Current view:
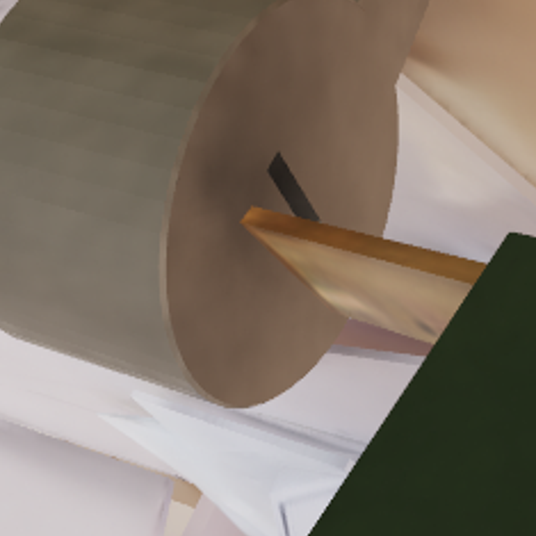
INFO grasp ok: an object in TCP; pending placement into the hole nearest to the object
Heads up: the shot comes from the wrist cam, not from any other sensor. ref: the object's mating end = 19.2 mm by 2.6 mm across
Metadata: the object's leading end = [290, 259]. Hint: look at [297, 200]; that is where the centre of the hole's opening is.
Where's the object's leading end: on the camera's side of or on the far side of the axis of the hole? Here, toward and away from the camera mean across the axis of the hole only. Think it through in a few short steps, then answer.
Leading end at [290, 259], hole at [297, 200]
Gap along the axis ≈ 12.7 mm
Pushed straight in, it lands at [205, 236]
Its miss has a component of 78.8 px towards the camera
Scale that way ≈ 3.96 px/mm
Offset = 78.8 / 3.96 = 19.9 mm
Final answer: camera's side

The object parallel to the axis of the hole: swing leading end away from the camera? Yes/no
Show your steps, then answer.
If it were straight, the object would be seen about 60° from end-on
It's seen about 41° from end-on
Its rear end leans 60 - 41 = 19° towards the camera, so its leading end points away from the camera
Final answer: no

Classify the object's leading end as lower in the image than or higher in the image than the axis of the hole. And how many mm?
lower, 7.6 mm

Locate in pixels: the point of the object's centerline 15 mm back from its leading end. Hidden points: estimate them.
[373, 283]

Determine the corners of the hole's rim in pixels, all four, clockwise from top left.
[278, 150], [324, 227], [314, 246], [266, 170]

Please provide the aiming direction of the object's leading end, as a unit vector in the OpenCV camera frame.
[-0.72, -0.12, 0.69]

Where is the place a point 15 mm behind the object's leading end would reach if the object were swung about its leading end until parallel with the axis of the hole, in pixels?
[397, 288]

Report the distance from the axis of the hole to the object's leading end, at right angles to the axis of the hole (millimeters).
21.3 mm
